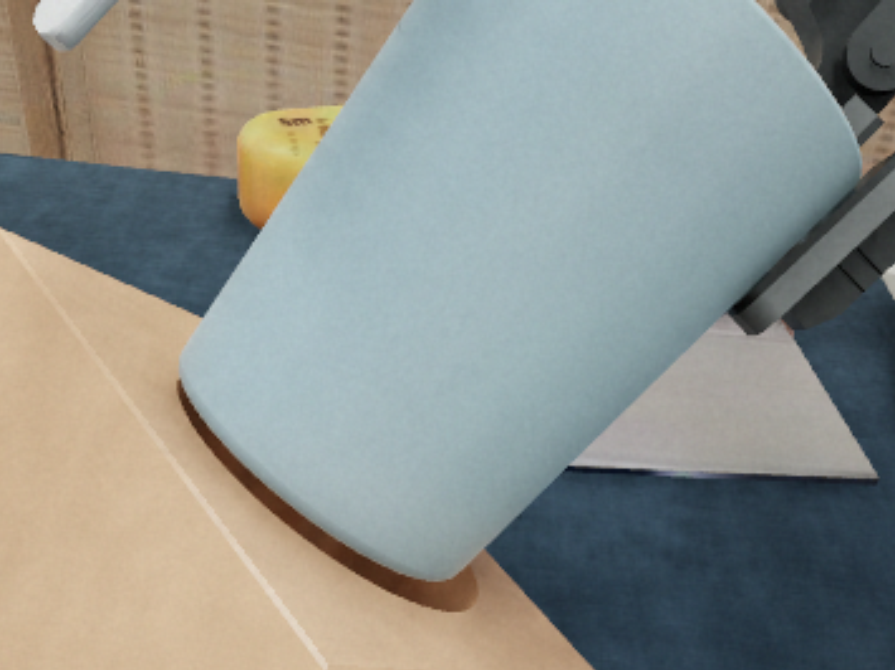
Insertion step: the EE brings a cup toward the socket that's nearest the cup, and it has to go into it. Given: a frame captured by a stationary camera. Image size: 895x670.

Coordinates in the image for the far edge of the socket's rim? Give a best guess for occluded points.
(362, 449)

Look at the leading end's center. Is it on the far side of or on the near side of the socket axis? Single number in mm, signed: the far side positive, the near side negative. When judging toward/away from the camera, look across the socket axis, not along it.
-4

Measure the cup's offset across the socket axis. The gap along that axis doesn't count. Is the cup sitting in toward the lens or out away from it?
in

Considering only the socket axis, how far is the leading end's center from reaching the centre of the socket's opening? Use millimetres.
2 mm

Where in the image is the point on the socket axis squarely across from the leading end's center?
(341, 478)

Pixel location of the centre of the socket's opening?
(335, 484)

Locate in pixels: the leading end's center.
(319, 469)

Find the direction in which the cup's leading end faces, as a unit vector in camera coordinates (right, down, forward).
[-0.65, 0.75, 0.16]

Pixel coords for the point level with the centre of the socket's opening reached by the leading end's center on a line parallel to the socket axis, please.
(313, 475)

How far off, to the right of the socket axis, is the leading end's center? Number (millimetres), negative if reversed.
-4

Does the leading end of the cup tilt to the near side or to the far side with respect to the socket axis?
near side

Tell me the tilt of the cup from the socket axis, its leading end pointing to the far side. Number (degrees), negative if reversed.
-2

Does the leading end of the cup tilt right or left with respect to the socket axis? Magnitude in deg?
left, 1 degree

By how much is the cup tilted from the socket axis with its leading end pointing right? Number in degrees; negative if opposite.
-1

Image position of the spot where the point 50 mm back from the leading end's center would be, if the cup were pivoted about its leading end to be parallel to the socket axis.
(486, 260)
